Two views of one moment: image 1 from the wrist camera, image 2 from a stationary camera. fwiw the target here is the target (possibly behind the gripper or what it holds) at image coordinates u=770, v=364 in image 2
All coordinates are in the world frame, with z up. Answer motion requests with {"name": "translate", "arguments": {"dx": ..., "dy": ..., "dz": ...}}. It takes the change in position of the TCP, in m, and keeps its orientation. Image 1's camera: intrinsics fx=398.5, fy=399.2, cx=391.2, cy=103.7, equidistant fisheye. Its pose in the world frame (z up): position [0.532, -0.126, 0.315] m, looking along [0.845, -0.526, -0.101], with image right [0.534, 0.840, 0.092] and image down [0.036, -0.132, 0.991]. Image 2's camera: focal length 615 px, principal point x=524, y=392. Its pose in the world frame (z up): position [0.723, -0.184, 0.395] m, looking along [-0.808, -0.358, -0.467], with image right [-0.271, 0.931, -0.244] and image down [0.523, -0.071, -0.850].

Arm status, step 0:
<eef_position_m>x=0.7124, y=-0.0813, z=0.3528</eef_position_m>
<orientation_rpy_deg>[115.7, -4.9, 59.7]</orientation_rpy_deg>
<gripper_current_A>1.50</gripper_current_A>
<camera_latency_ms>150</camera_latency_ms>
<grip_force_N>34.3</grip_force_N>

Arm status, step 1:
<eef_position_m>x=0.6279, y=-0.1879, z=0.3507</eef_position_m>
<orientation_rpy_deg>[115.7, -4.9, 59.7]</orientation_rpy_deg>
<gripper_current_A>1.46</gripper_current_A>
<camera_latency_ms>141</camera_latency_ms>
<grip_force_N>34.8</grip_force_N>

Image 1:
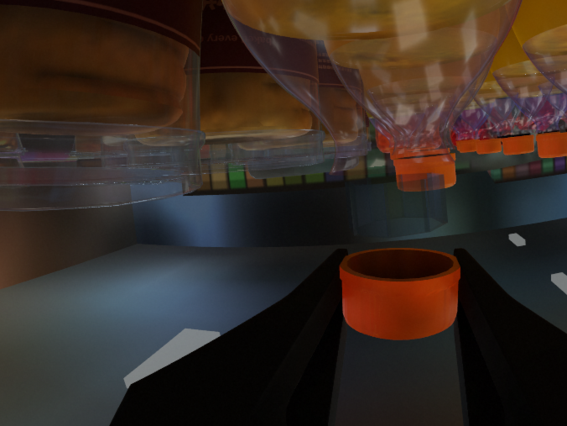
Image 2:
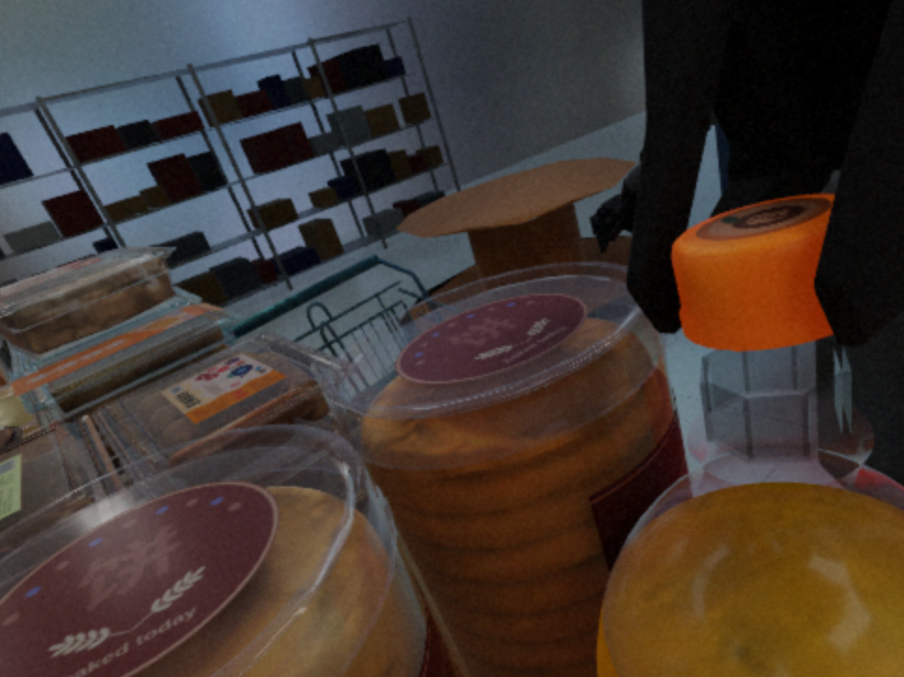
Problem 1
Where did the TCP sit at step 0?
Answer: x=0.7124, y=-0.0813, z=0.3528
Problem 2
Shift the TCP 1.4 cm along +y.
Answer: {"name": "translate", "arguments": {"dx": 0.0000, "dy": 0.0140, "dz": 0.0000}}
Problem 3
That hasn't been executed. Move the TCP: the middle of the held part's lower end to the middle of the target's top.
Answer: {"name": "translate", "arguments": {"dx": 0.0022, "dy": -0.0012, "dz": -0.0093}}
